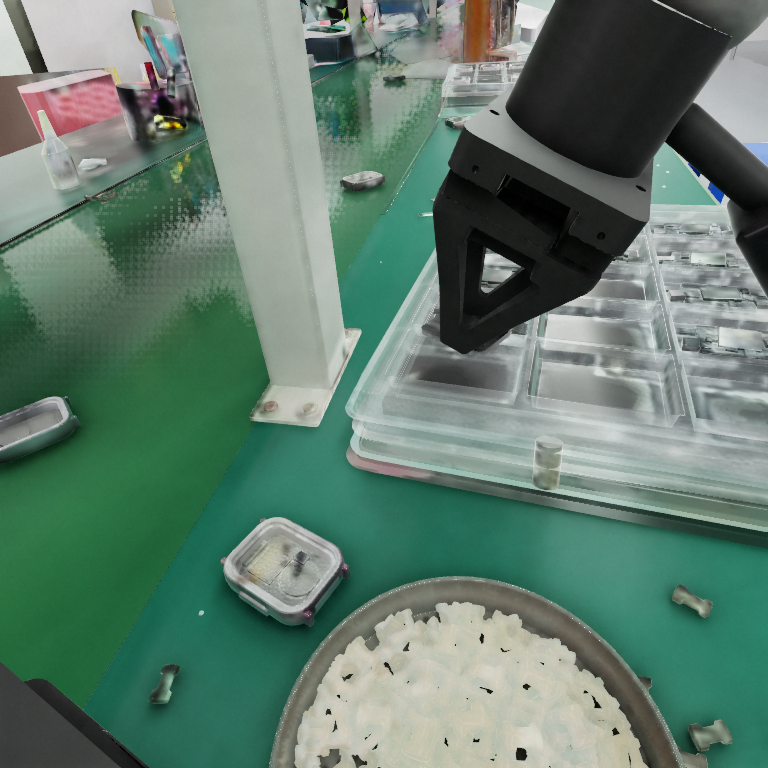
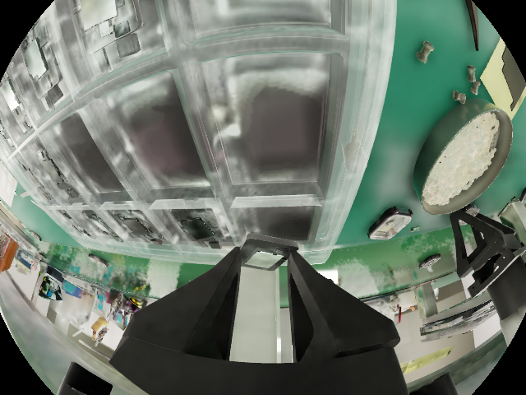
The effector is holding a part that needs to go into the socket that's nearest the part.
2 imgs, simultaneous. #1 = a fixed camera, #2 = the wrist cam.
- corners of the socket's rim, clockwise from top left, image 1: (410, 328), (527, 340), (517, 393), (386, 375)
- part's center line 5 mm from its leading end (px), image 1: (466, 324)
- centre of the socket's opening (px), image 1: (458, 357)
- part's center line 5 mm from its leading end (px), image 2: (262, 260)
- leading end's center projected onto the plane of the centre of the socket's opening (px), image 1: (465, 348)
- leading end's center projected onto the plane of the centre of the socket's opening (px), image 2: (263, 238)
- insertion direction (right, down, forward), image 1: [0.07, 0.79, 0.61]
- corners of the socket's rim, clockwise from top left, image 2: (230, 208), (322, 205), (308, 258), (248, 260)
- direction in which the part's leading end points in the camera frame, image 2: [0.03, -0.74, 0.67]
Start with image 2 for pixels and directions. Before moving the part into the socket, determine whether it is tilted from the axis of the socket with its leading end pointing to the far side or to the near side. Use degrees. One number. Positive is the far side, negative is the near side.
+1
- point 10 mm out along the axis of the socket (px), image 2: (278, 254)
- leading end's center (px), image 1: (465, 333)
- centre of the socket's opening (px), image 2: (277, 239)
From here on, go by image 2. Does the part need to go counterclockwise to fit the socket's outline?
Yes
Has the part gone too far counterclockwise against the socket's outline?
No
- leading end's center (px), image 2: (263, 252)
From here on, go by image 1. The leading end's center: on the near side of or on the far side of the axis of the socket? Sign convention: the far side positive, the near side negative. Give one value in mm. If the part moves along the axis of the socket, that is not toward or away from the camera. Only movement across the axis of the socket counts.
+8.4
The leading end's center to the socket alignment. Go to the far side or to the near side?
near side
